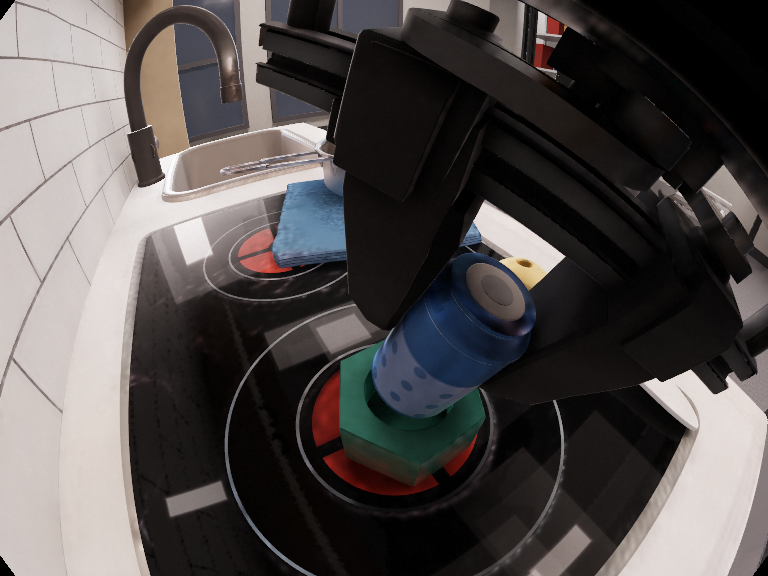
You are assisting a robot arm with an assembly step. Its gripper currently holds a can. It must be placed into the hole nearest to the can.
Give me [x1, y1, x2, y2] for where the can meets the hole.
[220, 160, 540, 480]
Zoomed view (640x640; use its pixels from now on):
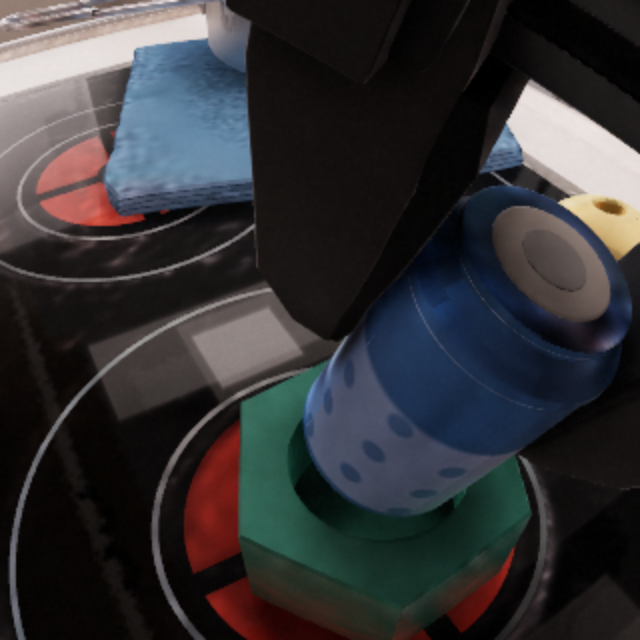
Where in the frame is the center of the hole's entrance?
[379, 457]
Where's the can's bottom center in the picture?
[385, 435]
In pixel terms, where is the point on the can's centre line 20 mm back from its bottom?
[468, 351]
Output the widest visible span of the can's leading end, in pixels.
176
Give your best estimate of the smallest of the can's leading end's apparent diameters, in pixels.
145
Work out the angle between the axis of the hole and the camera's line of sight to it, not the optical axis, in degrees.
33
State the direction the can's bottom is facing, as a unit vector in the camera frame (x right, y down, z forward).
[-0.34, 0.62, 0.71]
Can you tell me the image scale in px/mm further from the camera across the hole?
6.5
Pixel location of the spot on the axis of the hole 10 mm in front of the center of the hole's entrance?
[386, 409]
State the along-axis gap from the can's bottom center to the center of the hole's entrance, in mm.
4.7
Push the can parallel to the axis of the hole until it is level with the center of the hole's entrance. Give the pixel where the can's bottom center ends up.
[382, 456]
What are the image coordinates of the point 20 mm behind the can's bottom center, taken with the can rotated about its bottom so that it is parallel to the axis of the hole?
[400, 318]
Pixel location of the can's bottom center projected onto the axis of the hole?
[382, 436]
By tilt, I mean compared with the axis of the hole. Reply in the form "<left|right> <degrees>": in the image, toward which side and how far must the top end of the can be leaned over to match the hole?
left 21
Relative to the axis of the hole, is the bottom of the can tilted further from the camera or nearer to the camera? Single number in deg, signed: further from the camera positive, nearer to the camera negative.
7
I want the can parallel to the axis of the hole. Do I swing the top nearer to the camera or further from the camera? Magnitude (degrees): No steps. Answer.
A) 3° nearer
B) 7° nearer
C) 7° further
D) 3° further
C
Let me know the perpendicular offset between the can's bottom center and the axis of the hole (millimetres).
0.4
